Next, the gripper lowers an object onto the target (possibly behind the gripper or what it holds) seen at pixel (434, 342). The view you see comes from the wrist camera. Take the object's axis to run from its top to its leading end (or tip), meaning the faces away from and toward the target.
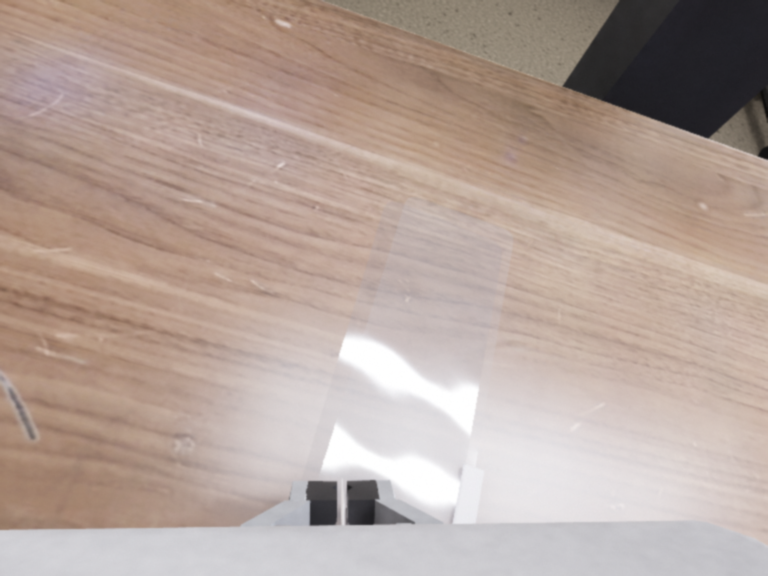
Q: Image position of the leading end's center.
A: (409, 376)
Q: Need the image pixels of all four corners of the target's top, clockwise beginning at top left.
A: (406, 192), (520, 233), (471, 547), (311, 497)
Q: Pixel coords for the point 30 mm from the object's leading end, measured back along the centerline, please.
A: (439, 359)
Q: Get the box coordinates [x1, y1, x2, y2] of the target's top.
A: [311, 192, 520, 547]
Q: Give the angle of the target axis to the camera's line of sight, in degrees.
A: 28.0 degrees
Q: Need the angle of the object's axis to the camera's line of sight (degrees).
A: 23.2 degrees
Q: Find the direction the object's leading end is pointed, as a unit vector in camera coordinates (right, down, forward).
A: [-0.30, 0.35, 0.89]
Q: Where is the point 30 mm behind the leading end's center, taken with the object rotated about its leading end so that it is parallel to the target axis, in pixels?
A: (432, 351)
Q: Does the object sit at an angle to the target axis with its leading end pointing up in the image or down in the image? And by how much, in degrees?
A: up, 5.5 degrees
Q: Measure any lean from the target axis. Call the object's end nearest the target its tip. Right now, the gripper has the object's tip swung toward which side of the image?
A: Left
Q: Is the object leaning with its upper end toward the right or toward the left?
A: Its upper end is leaning toward the right.
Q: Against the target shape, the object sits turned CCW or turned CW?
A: CCW
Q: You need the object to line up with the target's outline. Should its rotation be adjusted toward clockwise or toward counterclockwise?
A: It should be adjusted toward clockwise.
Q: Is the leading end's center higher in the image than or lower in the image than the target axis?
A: lower
